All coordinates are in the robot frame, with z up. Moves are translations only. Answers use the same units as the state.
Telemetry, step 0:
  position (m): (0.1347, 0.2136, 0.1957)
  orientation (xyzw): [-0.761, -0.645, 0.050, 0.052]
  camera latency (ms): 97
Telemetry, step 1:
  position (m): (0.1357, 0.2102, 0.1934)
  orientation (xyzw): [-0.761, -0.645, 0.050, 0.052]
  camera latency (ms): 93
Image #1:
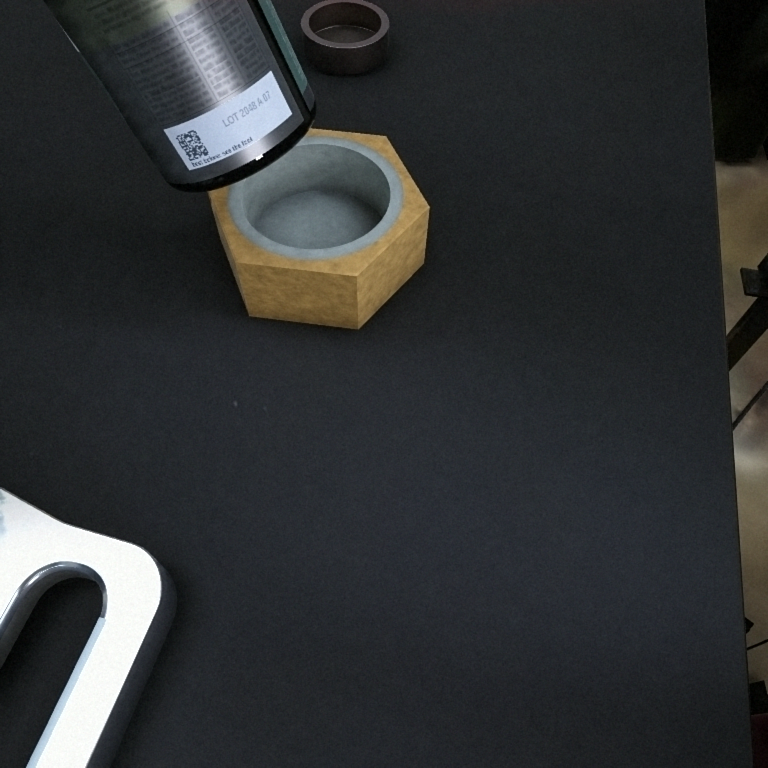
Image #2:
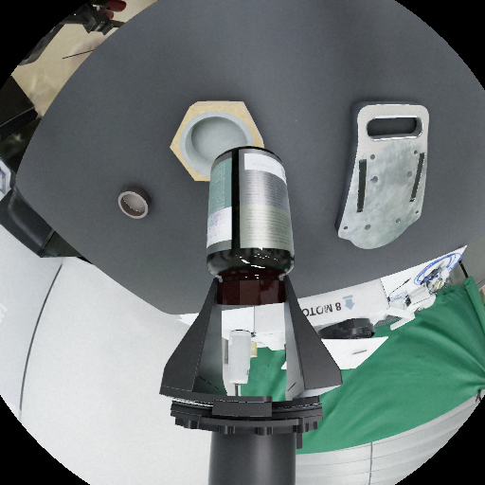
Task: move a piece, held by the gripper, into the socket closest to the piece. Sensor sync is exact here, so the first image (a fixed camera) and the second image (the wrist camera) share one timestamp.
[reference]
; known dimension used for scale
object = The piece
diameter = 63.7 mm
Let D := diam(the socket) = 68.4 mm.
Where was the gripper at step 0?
(0.1347, 0.2136, 0.1957)
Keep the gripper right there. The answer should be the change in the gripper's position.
(0.0000, 0.0000, 0.0000)
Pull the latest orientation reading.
[-0.761, -0.645, 0.050, 0.052]
